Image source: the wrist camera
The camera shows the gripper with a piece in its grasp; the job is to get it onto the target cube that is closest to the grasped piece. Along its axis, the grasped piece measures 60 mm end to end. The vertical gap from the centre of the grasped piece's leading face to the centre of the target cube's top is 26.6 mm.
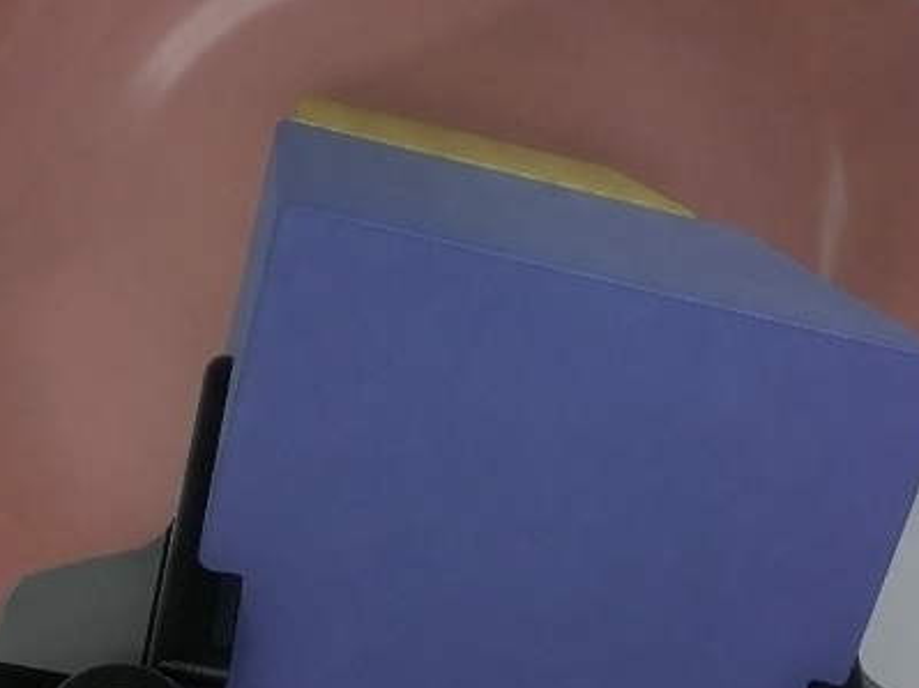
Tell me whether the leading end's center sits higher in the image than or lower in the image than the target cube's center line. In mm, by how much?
higher, 2.6 mm
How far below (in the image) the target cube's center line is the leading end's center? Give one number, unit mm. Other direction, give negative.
-2.6
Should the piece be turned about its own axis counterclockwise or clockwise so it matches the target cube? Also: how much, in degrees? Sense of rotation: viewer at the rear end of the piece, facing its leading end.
counterclockwise, 1°
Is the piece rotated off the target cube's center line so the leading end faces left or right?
left
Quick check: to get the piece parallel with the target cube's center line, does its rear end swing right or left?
left
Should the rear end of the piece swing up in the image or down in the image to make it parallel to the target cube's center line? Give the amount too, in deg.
up, 2°
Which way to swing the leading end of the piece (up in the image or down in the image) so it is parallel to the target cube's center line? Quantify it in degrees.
down, 2°
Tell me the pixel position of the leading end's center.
[455, 401]
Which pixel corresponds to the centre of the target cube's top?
[447, 370]
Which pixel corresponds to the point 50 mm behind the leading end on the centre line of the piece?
[520, 562]
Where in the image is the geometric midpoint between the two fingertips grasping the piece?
[493, 449]
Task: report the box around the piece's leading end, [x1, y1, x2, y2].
[176, 115, 747, 651]
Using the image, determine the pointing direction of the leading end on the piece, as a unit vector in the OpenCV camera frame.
[-0.07, -0.30, 0.95]
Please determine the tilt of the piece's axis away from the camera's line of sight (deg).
19°
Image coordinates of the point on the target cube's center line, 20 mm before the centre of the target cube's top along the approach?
[460, 407]
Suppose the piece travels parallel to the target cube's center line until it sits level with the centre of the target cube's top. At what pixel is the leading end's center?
[438, 353]
